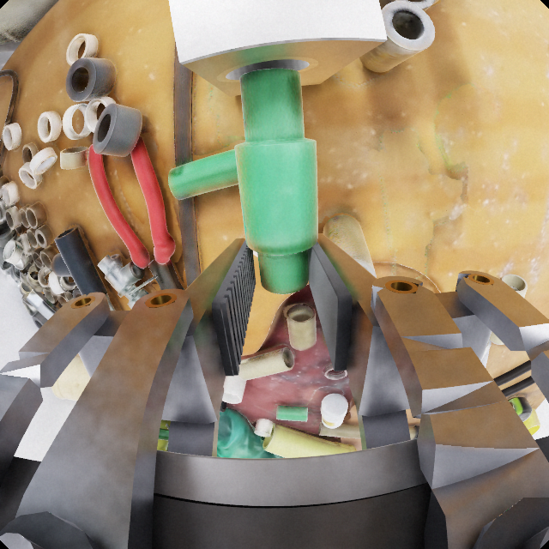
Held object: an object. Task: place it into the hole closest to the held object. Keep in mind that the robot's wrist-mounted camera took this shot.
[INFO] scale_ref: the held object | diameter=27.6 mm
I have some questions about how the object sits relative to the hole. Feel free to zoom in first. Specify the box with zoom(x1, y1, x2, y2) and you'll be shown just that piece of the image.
zoom(90, 30, 420, 360)
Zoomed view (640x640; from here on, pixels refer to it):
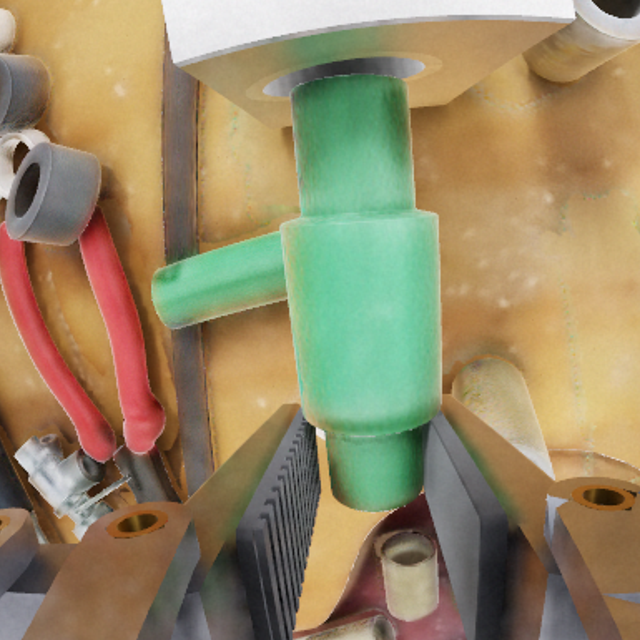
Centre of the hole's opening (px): [343, 77]
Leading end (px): [348, 86]
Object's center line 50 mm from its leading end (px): [368, 352]
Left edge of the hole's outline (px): [264, 93]
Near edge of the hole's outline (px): [340, 60]
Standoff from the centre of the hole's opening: 3 mm
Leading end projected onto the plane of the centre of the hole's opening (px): [345, 72]
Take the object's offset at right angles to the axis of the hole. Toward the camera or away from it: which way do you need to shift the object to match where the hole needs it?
Away
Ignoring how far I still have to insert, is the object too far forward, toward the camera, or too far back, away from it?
It's too far forward.
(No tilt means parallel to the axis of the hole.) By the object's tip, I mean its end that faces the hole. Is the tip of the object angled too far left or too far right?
Too far right
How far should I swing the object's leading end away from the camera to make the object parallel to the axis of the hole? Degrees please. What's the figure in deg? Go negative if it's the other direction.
-1.2
